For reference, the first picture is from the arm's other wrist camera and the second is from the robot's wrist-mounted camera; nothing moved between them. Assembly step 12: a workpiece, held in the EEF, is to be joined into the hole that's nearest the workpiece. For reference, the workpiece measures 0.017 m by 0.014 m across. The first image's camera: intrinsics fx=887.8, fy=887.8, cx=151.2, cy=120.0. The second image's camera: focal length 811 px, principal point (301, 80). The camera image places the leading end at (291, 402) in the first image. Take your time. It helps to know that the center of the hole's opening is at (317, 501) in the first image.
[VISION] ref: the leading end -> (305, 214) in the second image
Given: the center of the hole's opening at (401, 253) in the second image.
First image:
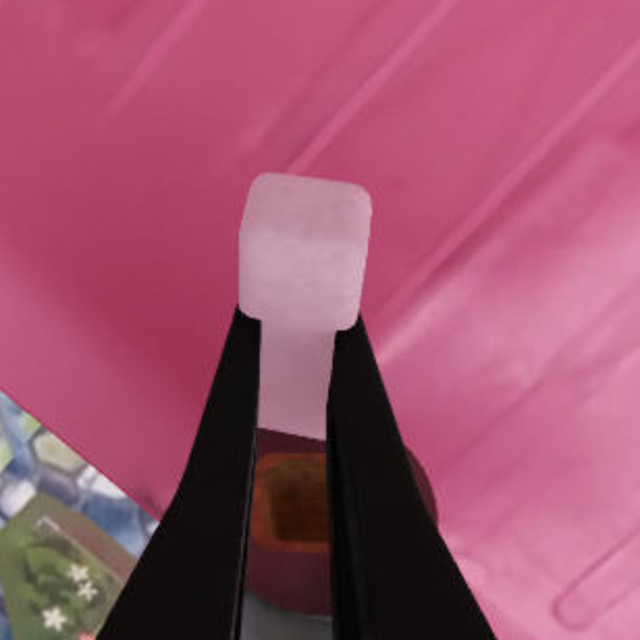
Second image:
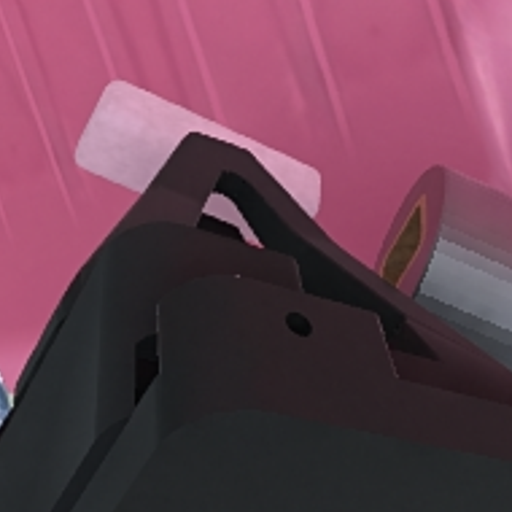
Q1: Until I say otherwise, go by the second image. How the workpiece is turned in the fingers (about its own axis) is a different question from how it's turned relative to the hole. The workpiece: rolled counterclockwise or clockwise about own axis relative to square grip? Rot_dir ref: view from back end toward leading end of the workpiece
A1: clockwise
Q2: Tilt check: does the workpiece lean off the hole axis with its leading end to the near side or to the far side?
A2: far side
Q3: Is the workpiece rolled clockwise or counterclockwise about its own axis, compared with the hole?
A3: clockwise
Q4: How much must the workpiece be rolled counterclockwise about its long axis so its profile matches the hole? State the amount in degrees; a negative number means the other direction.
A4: 7
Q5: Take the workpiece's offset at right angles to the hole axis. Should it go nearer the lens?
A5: Yes
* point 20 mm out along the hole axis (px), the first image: (311, 429)
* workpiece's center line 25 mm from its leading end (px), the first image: (298, 316)
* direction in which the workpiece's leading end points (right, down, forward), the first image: [0.06, 0.74, 0.67]
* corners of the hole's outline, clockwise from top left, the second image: (421, 199), (421, 242), (380, 309), (383, 263)
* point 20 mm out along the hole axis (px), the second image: (315, 216)
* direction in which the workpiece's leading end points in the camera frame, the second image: [0.88, 0.43, 0.22]
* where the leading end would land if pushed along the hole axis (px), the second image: (395, 252)
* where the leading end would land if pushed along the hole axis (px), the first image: (299, 478)
